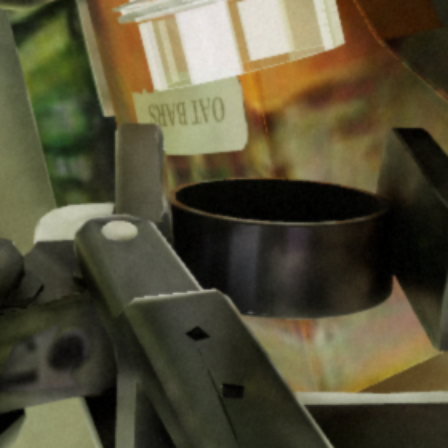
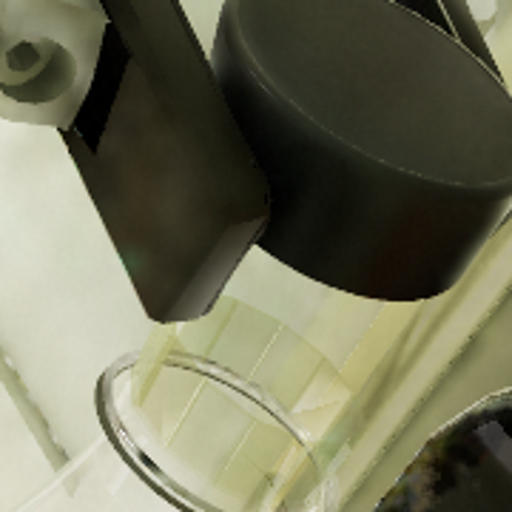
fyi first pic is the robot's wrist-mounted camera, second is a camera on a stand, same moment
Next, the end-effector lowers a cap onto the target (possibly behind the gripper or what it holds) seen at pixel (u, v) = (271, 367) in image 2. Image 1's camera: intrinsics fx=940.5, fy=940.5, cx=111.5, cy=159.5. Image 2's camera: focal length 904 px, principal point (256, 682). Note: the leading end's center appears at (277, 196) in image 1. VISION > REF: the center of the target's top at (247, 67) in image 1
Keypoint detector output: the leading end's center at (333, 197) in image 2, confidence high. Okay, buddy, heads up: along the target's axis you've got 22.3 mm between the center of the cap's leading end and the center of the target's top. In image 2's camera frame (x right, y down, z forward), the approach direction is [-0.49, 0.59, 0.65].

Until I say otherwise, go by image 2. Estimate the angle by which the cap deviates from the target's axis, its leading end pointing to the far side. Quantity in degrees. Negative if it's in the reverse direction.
13

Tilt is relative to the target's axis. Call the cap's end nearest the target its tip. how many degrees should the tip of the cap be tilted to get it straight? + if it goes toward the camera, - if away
+13°

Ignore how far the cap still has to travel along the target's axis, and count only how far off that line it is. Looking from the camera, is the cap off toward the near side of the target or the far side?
Far side
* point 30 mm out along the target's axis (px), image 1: (284, 233)
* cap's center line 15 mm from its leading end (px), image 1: (274, 281)
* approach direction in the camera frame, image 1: [-0.24, -0.97, -0.11]
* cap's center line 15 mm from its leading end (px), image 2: (390, 77)
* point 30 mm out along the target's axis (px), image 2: (396, 164)
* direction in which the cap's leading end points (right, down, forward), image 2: [-0.36, 0.47, 0.81]
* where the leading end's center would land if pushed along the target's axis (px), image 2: (248, 342)
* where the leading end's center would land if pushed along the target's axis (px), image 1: (248, 69)

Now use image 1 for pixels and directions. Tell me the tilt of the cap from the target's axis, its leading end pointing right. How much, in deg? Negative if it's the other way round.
14
